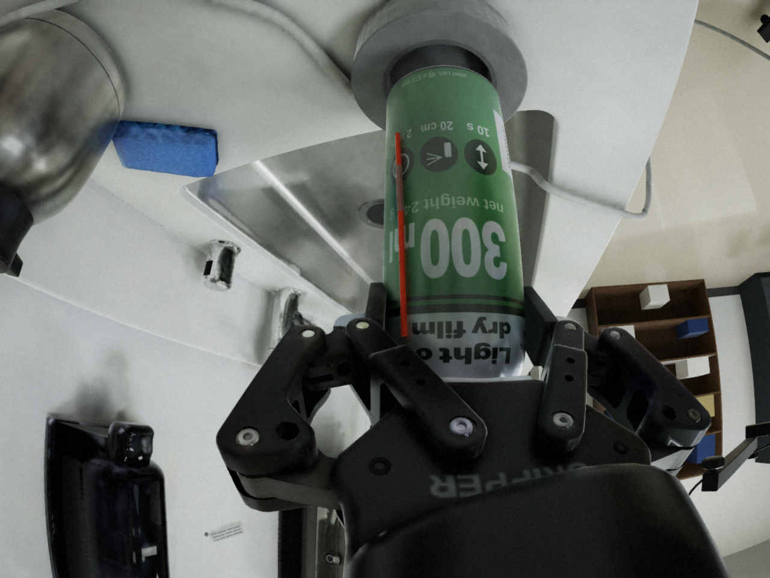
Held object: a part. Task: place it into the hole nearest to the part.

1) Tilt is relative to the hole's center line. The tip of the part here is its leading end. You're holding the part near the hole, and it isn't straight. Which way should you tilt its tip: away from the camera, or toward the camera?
away
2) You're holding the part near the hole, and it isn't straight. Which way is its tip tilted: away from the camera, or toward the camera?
toward
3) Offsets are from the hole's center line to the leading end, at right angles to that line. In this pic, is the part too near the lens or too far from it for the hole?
Too near
